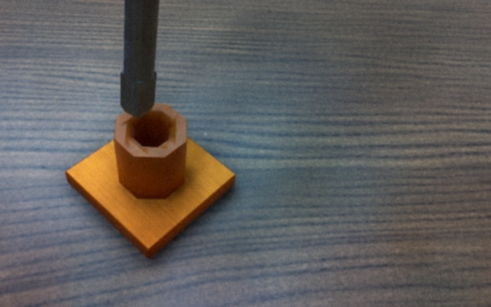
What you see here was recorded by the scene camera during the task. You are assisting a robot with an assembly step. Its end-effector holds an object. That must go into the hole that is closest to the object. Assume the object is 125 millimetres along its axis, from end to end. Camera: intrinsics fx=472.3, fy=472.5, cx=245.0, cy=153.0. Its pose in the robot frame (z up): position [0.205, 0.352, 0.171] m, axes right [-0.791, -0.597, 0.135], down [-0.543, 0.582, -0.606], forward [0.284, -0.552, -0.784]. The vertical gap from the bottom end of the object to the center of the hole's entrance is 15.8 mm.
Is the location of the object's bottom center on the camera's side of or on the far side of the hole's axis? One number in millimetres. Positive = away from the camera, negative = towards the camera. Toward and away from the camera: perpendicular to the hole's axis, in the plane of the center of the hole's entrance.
-5.6
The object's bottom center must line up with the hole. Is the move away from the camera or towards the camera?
Away
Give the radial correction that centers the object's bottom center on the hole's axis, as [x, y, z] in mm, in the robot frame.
[0.9, -7.1, 0.0]
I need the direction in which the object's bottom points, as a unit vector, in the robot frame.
[-0.03, 0.13, -0.99]
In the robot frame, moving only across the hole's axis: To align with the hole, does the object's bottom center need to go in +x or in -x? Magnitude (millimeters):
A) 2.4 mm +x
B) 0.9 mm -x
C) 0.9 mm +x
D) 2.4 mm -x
C
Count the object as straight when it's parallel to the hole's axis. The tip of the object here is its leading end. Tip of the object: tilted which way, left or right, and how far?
4° to the left
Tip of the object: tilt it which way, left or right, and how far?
4° to the right
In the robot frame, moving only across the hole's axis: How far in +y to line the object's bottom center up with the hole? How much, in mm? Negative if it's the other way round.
-7.1
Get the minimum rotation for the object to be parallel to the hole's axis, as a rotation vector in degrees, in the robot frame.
[-7, -1, 0]
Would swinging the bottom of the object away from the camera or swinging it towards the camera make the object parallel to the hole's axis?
Away
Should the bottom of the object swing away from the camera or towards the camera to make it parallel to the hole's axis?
Away
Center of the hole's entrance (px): (151, 128)
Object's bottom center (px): (137, 111)
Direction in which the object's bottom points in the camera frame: [-0.19, 0.69, 0.70]
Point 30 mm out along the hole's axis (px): (149, 67)
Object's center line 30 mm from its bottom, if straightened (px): (132, 39)
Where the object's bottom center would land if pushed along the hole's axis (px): (139, 141)
